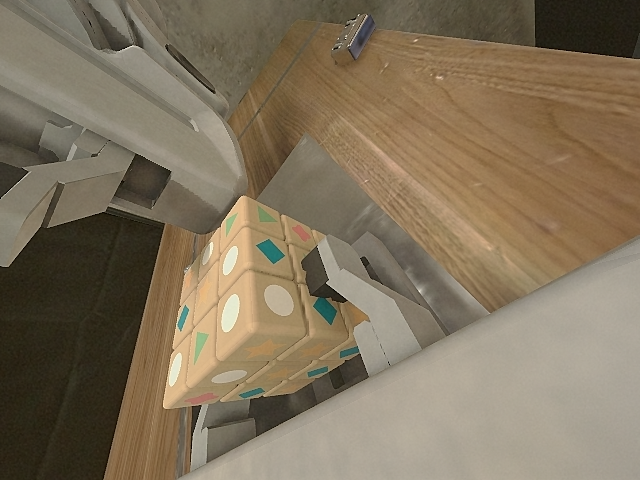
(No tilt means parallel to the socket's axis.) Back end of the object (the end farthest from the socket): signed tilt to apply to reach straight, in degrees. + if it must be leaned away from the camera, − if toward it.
-4°
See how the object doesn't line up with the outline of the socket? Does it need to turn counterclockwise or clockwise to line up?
counterclockwise
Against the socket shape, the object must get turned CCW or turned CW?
CCW
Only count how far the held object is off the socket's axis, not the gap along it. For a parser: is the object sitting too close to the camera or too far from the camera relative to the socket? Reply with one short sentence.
It is too close to the camera.
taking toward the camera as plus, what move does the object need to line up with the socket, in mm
-2.8 mm
